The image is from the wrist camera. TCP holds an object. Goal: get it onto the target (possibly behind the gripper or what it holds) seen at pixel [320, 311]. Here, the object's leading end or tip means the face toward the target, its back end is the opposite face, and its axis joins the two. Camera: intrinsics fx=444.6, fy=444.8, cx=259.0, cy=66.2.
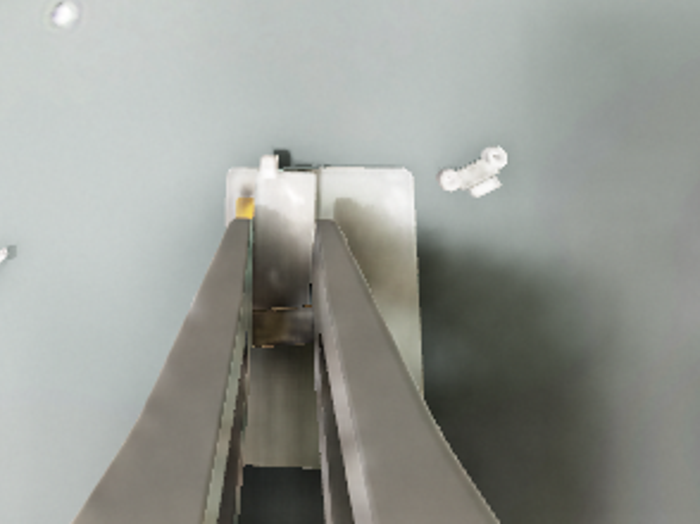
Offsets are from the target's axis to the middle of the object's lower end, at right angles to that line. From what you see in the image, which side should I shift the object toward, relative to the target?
The right

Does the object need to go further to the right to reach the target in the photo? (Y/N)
Y

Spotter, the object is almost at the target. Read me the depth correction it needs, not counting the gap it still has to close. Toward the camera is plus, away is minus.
-11.0 mm

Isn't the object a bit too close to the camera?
Yes
